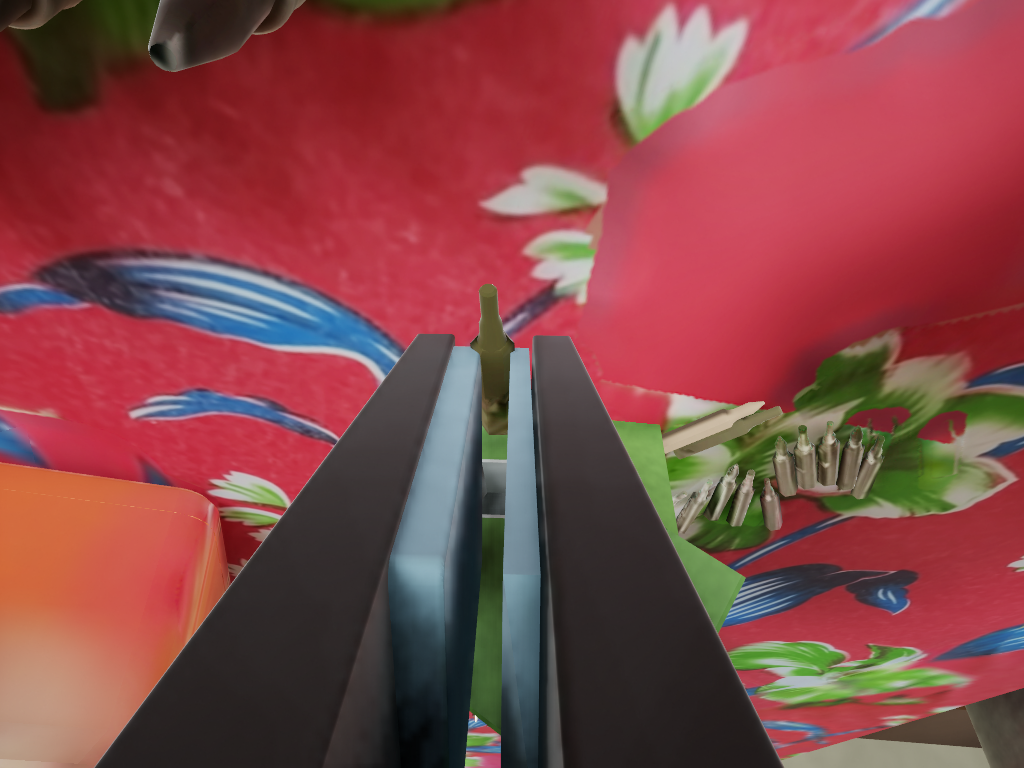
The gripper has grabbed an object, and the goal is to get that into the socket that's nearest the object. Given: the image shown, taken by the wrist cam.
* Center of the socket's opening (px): [499, 488]
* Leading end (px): [498, 424]
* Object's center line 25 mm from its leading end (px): [487, 288]
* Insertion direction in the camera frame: [0.02, 0.46, 0.89]
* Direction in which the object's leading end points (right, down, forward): [0.02, 0.57, 0.82]
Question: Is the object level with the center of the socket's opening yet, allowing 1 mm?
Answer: No
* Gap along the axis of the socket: 14.9 mm
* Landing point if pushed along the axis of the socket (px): [502, 463]
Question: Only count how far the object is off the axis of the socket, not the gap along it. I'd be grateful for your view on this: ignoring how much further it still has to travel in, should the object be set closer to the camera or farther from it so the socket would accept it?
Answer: closer
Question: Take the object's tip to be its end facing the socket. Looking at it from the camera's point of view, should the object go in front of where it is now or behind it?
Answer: front
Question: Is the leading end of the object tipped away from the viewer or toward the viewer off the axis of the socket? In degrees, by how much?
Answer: Toward, 7.6°
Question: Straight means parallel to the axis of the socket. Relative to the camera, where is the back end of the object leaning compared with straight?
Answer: Away from the camera
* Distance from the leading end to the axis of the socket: 3.8 mm
